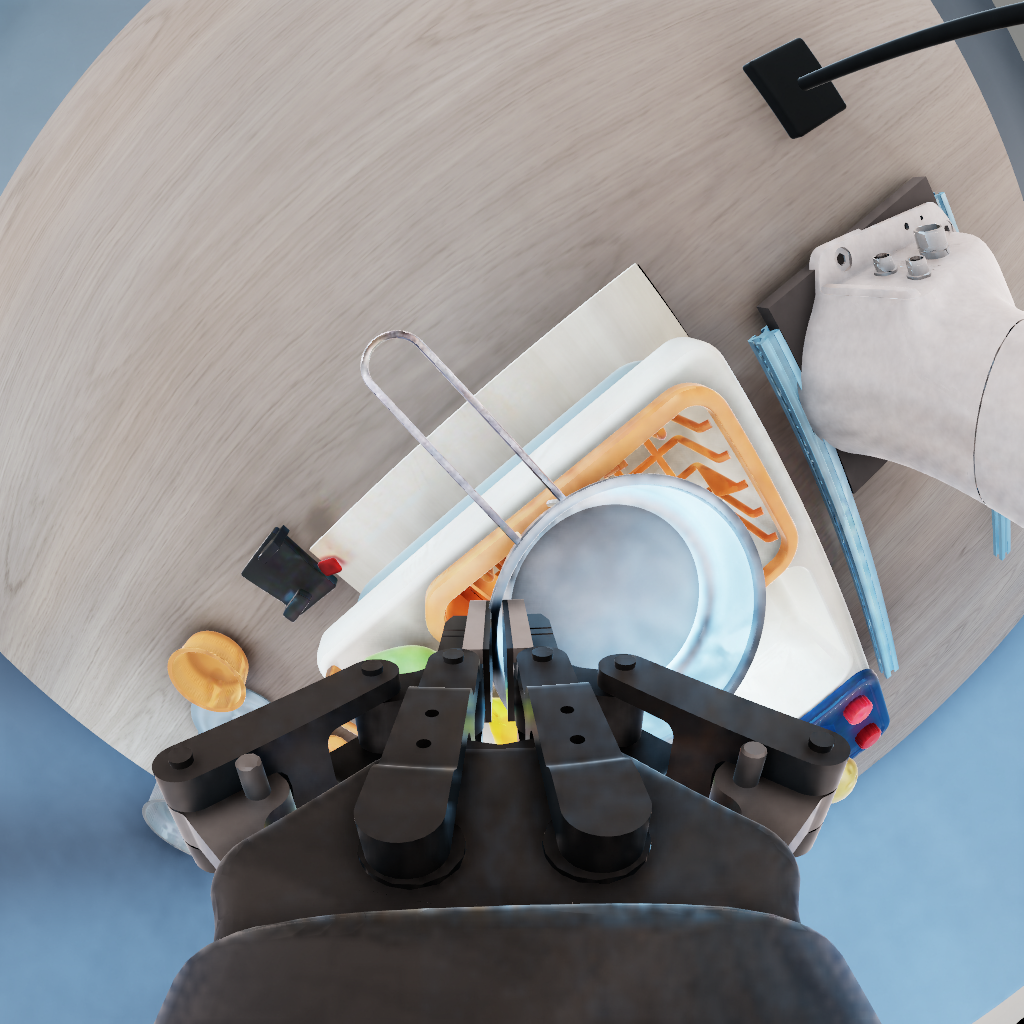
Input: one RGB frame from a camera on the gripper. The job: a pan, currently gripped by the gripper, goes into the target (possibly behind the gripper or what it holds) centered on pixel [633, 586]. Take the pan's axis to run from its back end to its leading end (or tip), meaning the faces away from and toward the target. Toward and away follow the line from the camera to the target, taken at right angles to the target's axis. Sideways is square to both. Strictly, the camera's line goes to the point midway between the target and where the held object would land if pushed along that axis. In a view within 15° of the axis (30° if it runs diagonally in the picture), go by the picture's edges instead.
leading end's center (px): (610, 605)
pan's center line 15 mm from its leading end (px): (624, 616)
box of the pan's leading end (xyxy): [495, 489, 709, 708]
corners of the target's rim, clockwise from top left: (431, 616), (703, 392), (796, 555), (574, 724)
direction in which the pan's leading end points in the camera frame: [-0.16, -0.10, 0.98]
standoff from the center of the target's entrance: 29 mm
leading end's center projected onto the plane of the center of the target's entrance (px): (590, 565)

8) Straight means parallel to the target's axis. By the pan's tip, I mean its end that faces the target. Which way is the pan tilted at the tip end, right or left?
Left

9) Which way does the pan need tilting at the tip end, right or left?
Right

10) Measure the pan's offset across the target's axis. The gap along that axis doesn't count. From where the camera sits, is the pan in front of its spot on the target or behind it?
in front

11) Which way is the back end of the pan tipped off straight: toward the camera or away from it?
The back end is tipped toward the camera.

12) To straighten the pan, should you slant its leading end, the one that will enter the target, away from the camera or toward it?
toward
